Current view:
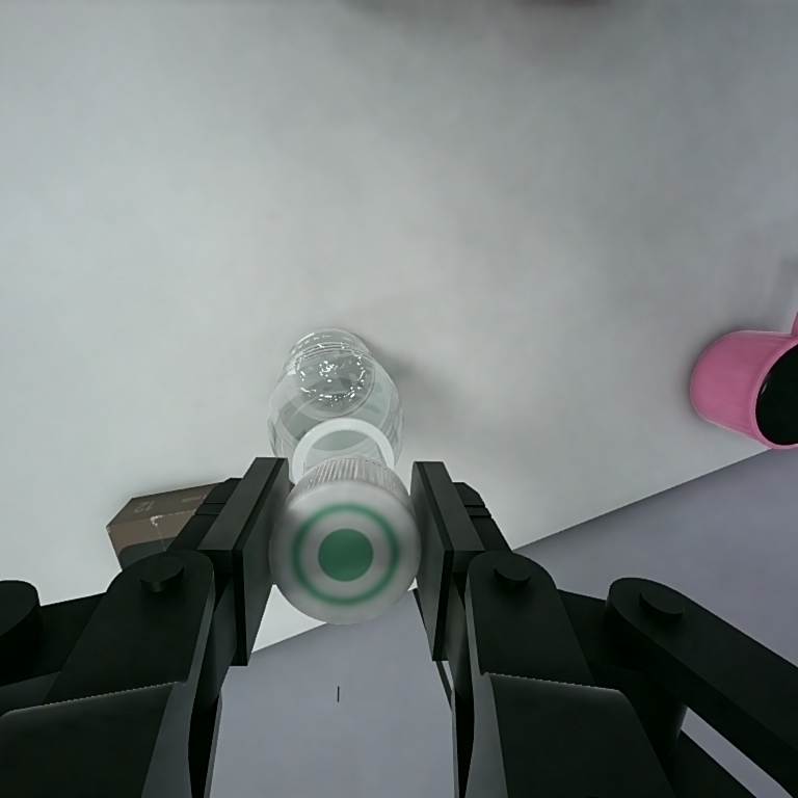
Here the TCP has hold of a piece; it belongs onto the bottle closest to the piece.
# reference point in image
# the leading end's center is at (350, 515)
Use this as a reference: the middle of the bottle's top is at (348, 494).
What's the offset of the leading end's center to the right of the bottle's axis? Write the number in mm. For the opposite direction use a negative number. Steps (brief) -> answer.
Leading end at (350, 515), bottle at (348, 494)
Gap along the axis ≈ 13.9 mm
Pushed straight on, it lands at (346, 488)
Its miss has a component of 1.8 px to the left
Scale that way ≈ 3.69 px/mm
Offset = 1.8 / 3.69 = 0.5 mm
Final answer: -0.5
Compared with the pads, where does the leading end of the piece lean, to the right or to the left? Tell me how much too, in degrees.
1 deg right
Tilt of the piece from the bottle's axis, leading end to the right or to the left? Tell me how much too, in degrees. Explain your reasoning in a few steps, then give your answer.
Leading end at (350, 515)
10 mm back along its center line: (348, 533)
If it were straight, that would be at (354, 539)
The difference has a component of 4.7 px to the left
At about 4.66 px/mm, that's 4.7 / 4.66 = 1.0 mm
Its rear end leans asin(1.0 / 10) = 6° that way, so its leading end points to the right
Final answer: 6 deg right
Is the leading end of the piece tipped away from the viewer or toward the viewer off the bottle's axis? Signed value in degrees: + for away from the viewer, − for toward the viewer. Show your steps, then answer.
Leading end at (350, 515)
10 mm back along its center line: (348, 533)
If it were straight, that would be at (354, 539)
The difference has a component of 6.8 px toward the viewer
At about 3.98 px/mm, that's 6.8 / 3.98 = 1.7 mm
Its rear end leans asin(1.7 / 10) = 10° that way, so its leading end points away from the viewer
Final answer: +10
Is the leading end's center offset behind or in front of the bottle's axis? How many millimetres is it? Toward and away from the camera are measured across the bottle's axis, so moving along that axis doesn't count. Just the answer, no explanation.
2.0 mm in front
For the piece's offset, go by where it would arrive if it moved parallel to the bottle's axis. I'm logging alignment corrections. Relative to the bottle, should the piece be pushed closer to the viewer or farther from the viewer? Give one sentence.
It should be pushed farther from the viewer.
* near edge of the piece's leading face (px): (341, 455)
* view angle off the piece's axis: 22 deg
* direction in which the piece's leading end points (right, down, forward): [-0.08, -0.11, 0.99]
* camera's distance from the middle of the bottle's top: 11.6 cm
